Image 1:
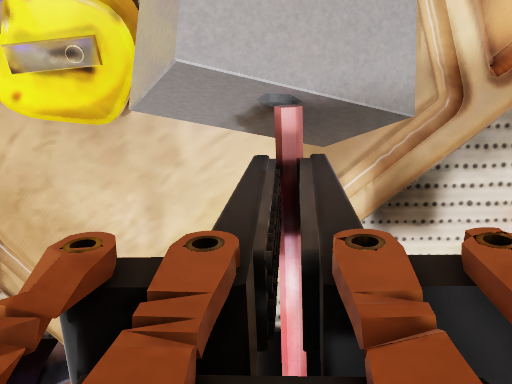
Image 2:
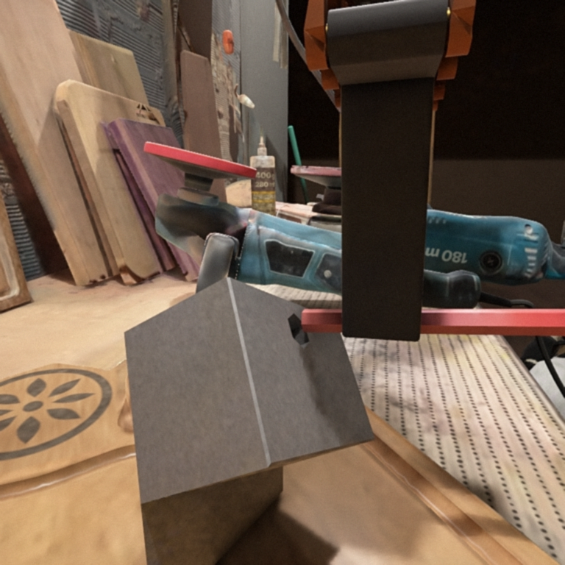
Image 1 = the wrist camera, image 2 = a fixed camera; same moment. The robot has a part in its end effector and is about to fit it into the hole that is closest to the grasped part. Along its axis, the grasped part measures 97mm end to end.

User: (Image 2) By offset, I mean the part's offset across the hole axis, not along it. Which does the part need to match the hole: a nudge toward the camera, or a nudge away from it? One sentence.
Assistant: It needs a nudge toward the camera.

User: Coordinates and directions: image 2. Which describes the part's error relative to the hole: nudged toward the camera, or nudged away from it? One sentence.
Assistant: It's nudged away from the camera.

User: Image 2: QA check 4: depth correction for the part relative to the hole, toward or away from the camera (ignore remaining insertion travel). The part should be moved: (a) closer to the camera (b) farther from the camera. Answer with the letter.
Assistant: a

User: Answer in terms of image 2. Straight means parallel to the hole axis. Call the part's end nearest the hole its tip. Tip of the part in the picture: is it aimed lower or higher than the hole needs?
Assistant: higher

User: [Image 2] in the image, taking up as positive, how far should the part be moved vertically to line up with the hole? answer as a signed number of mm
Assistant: -2.3 mm

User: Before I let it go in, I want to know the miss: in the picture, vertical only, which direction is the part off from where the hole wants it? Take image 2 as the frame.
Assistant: Up

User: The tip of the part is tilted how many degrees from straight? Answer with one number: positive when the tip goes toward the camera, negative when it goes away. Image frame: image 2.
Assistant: +9°

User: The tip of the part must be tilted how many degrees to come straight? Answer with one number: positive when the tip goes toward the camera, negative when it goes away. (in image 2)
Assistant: -9°
